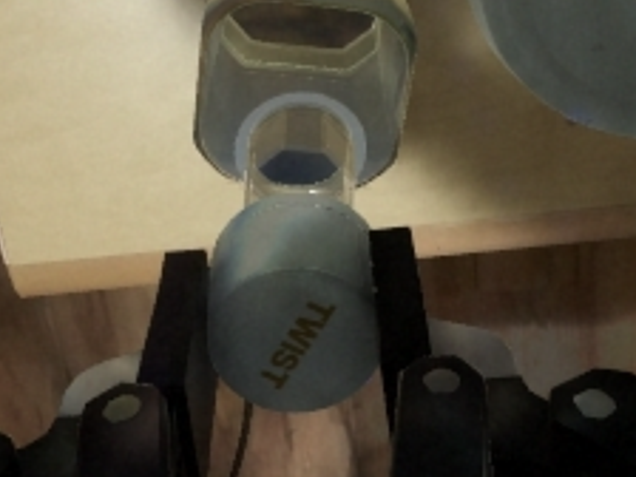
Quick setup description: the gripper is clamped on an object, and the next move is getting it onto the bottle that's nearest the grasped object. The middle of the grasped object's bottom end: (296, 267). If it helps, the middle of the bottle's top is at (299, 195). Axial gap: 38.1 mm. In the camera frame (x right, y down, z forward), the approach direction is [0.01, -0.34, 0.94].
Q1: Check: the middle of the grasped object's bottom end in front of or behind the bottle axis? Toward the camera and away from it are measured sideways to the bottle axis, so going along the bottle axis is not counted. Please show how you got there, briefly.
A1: Leading end at (296, 267), bottle at (299, 195)
Gap along the axis ≈ 38.1 mm
Pushed straight on, it lands at (298, 165)
Its miss has a component of 30.1 px toward the viewer
Scale that way ≈ 3.96 px/mm
Offset = 30.1 / 3.96 = 7.6 mm
Answer: In front

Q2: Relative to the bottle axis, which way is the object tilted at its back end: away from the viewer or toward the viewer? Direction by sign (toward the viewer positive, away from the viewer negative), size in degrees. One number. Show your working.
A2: If it were straight, the object would be seen about 35° from end-on
It's seen about 34° from end-on
Its back end leans 35 - 34 = 1° toward the viewer, so its leading end points away from the viewer
Answer: 1

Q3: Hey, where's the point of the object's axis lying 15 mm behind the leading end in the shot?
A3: (295, 319)

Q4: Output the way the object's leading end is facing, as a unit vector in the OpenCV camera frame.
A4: [0.01, -0.32, 0.95]
